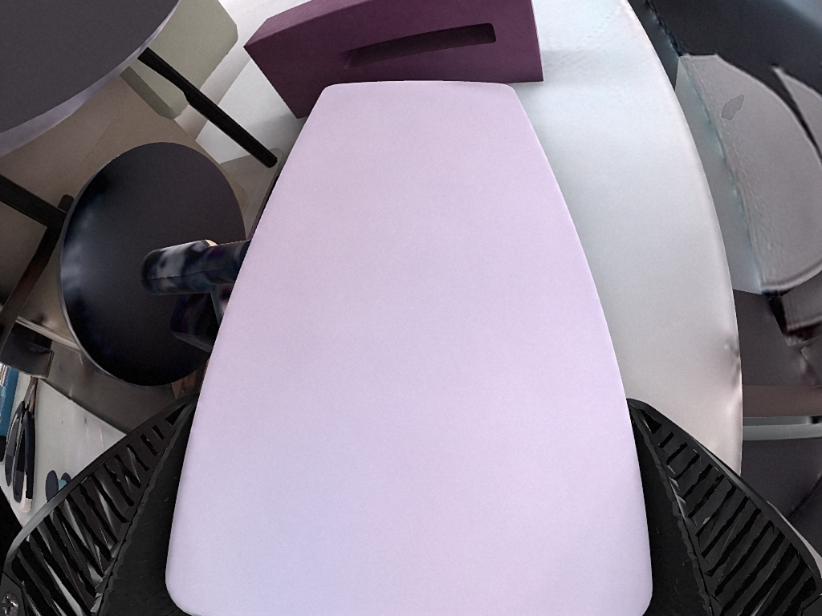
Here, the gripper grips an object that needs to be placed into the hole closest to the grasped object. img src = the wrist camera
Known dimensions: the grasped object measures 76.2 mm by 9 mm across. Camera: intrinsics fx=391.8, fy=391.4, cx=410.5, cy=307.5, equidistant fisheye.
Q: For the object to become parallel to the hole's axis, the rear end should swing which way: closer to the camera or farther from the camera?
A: Farther
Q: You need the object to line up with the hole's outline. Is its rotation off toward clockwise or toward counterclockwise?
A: It's off toward clockwise.
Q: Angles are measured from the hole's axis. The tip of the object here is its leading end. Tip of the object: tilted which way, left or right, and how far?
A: 4° to the left
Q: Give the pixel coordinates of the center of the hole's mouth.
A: (411, 45)
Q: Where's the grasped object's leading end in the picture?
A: (418, 89)
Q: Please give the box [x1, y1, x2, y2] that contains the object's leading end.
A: [329, 82, 507, 102]
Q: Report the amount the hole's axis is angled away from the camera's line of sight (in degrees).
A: 32 degrees
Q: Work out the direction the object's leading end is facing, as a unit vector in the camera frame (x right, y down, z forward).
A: [0.02, -0.81, 0.59]
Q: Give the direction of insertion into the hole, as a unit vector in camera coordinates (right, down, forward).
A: [0.17, -0.92, 0.34]
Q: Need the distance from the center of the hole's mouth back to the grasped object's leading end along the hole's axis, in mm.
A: 35.3 mm
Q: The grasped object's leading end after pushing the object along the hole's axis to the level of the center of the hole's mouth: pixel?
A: (430, 46)
